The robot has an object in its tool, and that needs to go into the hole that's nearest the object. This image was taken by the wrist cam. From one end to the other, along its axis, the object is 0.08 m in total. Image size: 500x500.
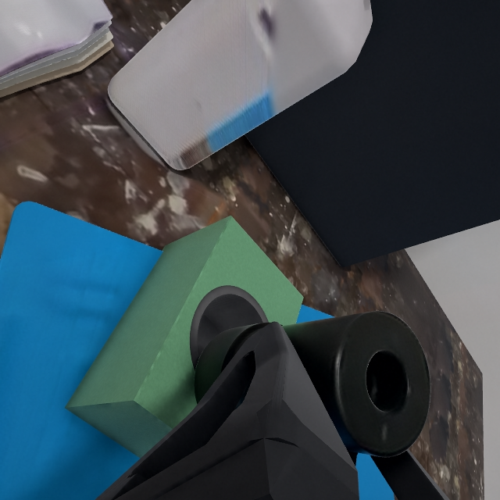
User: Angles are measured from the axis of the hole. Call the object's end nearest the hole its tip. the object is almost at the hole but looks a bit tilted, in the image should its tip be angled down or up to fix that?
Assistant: its tip should be angled down.

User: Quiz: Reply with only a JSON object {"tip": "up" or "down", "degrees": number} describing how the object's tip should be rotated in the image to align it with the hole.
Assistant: {"tip": "down", "degrees": 3}

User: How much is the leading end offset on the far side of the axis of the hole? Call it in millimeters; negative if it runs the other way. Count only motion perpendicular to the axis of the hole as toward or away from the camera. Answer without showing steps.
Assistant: -7.3

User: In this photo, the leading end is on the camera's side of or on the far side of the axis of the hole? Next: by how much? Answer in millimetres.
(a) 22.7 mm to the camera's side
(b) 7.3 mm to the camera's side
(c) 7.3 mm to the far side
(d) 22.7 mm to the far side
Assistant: b

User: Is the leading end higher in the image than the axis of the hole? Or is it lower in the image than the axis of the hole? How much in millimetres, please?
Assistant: Lower, 15.2 mm

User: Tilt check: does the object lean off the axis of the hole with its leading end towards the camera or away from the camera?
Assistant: Away

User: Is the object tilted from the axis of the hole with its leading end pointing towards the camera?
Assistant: No
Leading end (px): (239, 379)
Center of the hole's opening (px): (235, 344)
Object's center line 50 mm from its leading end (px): (317, 381)
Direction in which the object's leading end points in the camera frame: [-0.54, 0.23, 0.81]
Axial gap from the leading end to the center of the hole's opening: 6.0 mm
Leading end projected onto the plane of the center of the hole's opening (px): (229, 381)
